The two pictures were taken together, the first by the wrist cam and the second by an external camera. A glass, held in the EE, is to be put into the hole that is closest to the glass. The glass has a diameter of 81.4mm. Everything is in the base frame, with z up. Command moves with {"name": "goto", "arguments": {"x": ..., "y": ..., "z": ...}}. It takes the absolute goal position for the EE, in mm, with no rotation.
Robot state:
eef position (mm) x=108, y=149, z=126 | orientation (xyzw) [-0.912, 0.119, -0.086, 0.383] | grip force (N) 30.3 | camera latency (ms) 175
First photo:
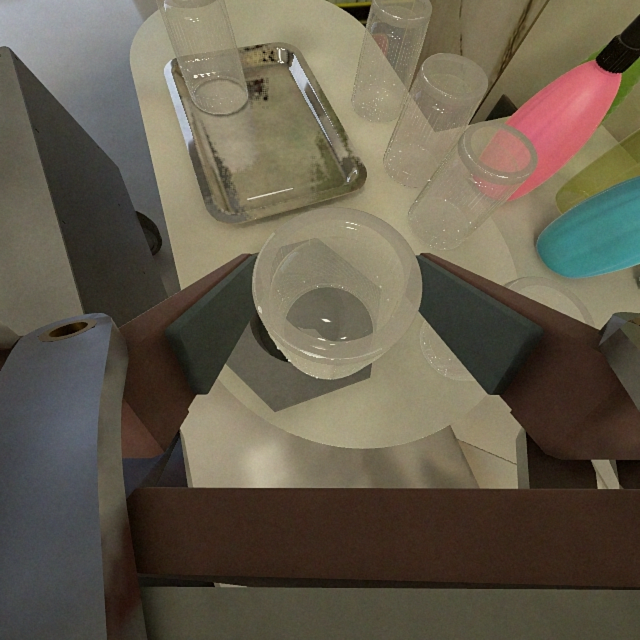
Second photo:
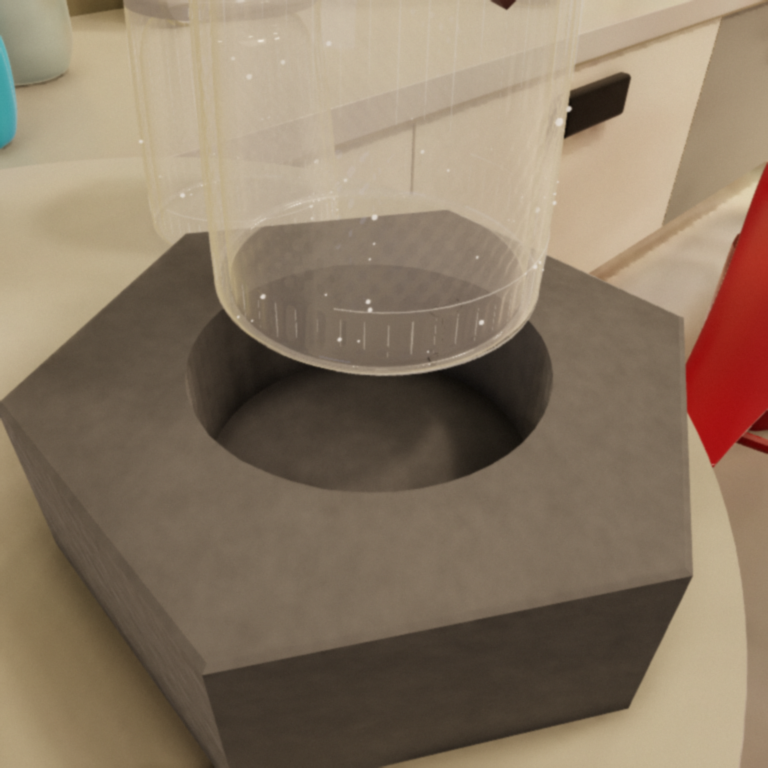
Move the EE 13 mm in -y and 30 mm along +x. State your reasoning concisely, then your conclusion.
Now at x=108, y=149, z=126
Move by x=30, y=-13, z=0
x: 108 + 30 = 138
y: 149 - 13 = 136
z: 126 + 0 = 126
=> {"name": "goto", "arguments": {"x": 138, "y": 136, "z": 126}}

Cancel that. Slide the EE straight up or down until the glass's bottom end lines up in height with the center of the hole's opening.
{"name": "goto", "arguments": {"x": 108, "y": 149, "z": 121}}
